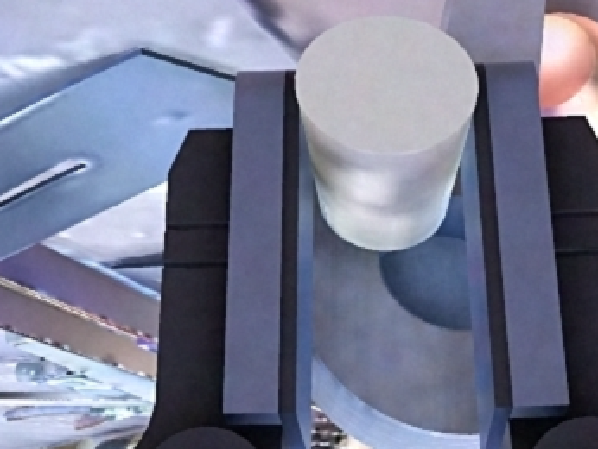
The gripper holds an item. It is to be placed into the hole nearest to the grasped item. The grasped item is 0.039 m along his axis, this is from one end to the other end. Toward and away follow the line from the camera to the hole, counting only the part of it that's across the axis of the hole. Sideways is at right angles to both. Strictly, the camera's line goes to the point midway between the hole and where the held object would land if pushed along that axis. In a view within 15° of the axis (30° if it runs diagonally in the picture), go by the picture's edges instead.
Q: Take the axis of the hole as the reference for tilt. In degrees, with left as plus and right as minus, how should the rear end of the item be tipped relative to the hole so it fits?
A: -4°

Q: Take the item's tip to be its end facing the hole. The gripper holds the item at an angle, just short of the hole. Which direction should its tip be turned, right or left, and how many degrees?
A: Left, 4 degrees

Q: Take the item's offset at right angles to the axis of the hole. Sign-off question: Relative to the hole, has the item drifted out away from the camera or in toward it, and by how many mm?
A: Out away from the camera, 2.4 mm

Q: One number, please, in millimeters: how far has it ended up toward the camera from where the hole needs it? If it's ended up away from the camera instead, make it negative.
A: -2.4 mm

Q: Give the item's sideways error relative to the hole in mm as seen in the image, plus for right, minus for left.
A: -12.1 mm
